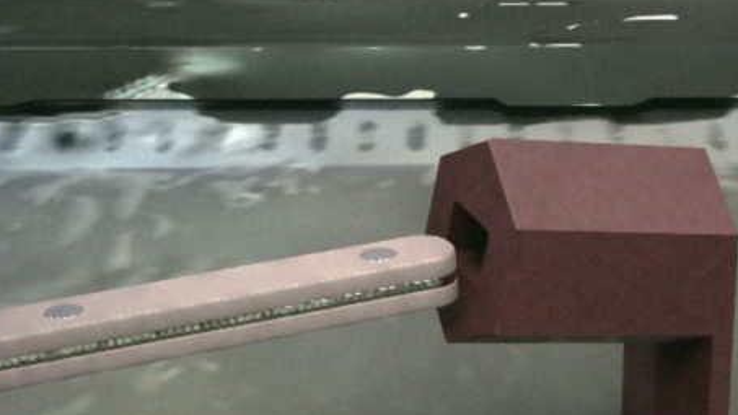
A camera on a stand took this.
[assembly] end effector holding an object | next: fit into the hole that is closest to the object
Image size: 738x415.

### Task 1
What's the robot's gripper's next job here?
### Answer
Swing the object's tail end 11° up in the image and 6° towards the camera, pivoting on its leading end. Roll it 7° clockwise, as seen from its tail end. Shift the object 3 mm up in the image and 1 mm towards the camera. Then slide it straight in.
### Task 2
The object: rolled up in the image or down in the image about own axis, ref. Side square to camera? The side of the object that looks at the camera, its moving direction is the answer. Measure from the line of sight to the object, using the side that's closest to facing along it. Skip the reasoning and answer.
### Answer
down
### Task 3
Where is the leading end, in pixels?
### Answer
x=453, y=266
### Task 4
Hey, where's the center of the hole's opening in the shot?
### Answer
x=466, y=242
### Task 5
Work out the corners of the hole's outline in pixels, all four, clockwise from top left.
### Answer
x=454, y=198, x=489, y=232, x=477, y=288, x=443, y=252
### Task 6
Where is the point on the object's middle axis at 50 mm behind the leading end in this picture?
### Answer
x=114, y=326
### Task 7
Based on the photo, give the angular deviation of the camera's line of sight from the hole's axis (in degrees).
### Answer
64°
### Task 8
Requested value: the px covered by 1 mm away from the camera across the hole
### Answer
3.0
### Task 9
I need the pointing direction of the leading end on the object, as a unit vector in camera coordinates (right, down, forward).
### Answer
[0.93, -0.17, 0.33]
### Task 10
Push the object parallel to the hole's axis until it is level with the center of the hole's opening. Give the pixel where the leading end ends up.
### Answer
x=461, y=266
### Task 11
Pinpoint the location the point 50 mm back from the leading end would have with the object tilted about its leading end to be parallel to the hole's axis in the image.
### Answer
x=118, y=260
